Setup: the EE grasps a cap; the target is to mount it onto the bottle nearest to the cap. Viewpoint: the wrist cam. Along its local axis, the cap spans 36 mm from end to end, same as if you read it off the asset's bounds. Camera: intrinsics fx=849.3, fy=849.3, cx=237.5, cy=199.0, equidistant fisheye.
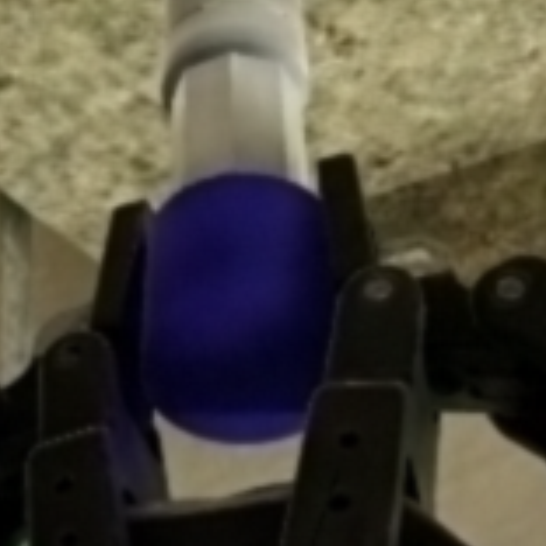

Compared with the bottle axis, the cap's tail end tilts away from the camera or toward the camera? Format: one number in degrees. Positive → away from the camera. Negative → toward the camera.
-13
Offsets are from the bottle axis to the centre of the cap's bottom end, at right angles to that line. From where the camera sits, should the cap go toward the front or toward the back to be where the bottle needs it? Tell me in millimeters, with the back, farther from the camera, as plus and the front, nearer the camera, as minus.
+15.0 mm
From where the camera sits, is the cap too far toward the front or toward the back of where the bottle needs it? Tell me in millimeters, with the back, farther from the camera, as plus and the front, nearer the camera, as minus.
-15.0 mm
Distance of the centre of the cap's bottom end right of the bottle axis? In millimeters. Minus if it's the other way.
+0.6
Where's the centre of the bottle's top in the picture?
(238, 211)
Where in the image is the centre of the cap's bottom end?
(242, 244)
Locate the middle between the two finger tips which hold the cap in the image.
(243, 215)
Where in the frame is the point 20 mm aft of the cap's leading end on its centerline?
(245, 327)
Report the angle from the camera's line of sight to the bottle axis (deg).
57
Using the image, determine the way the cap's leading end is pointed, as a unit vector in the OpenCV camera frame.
[-0.02, -0.68, 0.73]
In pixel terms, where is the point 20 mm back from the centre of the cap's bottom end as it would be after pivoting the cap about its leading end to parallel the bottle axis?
(246, 341)
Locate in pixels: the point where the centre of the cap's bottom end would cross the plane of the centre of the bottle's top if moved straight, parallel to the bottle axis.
(239, 170)
